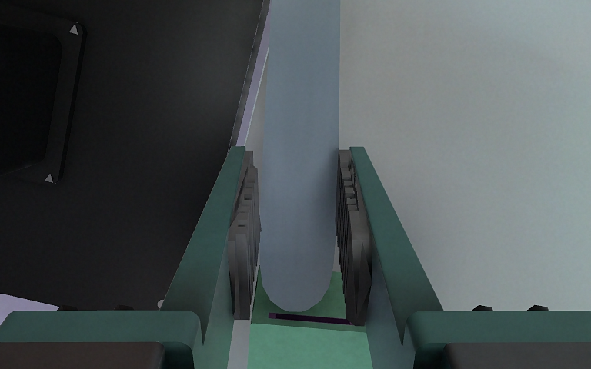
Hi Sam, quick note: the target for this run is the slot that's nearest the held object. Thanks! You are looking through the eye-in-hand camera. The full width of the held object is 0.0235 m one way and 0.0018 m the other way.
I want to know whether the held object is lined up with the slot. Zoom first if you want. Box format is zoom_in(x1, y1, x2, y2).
zoom_in(150, 0, 500, 350)
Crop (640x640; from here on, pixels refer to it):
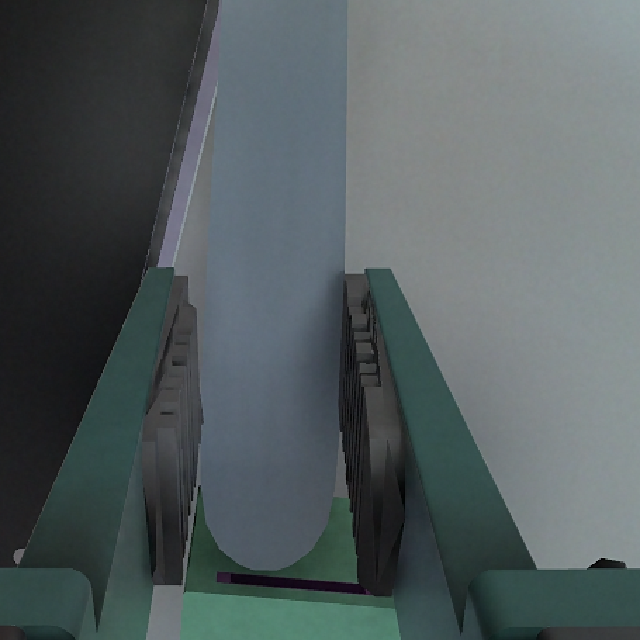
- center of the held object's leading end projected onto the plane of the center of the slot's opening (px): (263, 581)
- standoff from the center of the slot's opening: 3.0 mm
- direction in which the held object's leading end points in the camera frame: [-0.03, 0.96, 0.28]
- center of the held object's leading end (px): (264, 567)

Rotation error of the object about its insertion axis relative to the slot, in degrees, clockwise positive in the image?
-2
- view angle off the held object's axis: 60°

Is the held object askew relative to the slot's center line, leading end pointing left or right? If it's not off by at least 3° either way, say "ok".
right

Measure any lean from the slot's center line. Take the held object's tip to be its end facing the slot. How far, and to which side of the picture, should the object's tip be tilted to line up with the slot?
4° to the left
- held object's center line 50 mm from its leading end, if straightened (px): (295, 305)
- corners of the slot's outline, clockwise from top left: (230, 573), (364, 584), (366, 594), (230, 582)

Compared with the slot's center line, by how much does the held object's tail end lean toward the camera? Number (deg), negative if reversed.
-7

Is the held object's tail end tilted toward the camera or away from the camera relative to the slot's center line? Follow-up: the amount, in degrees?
away, 7°
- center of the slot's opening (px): (298, 583)
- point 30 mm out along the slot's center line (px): (317, 437)
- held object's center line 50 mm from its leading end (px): (274, 292)

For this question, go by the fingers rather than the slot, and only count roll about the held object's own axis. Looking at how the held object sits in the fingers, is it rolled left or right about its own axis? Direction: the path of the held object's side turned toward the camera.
right
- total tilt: 8°
